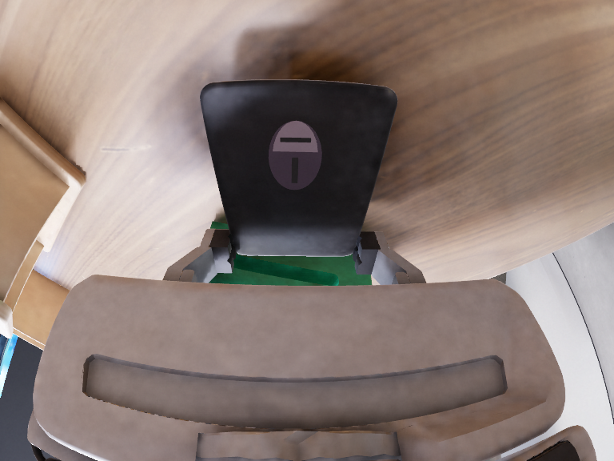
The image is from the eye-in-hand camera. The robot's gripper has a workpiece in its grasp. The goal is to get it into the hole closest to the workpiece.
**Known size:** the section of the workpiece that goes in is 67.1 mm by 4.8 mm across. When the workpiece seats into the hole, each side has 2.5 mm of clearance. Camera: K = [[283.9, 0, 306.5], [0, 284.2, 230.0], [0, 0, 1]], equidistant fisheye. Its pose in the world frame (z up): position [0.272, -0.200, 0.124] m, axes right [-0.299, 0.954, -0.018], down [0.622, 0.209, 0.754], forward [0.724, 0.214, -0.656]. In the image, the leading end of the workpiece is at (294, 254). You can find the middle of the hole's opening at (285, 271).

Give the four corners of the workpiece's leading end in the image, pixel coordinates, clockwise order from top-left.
(240, 250), (348, 251), (349, 257), (239, 256)
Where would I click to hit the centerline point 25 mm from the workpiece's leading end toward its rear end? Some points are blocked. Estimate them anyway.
(295, 226)
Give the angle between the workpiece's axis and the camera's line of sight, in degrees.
33
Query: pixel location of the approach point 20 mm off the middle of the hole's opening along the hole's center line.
(293, 253)
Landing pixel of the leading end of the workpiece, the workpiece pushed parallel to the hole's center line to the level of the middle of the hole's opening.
(285, 273)
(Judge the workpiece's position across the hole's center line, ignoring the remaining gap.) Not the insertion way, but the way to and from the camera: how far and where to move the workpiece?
1.5 mm farther from the camera
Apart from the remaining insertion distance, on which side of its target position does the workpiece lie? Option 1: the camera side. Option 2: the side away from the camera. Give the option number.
1
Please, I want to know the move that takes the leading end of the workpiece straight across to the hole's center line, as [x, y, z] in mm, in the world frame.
[0.0, -0.1, -1.6]
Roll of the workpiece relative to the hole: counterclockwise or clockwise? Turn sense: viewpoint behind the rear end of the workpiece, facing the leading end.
counterclockwise
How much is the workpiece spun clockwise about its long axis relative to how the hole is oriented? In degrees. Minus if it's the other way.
-3
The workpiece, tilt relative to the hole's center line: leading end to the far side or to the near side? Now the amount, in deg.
8° to the far side
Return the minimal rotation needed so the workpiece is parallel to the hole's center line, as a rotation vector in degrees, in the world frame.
[0, -3, -15]
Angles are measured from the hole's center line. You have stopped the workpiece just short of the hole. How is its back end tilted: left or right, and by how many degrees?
Left, 13°
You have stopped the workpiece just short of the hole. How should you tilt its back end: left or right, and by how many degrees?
Right, 13°
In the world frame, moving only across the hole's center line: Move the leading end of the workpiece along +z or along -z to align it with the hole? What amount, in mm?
1.6 mm -z
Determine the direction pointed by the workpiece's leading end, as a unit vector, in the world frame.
[0.97, 0.25, -0.06]
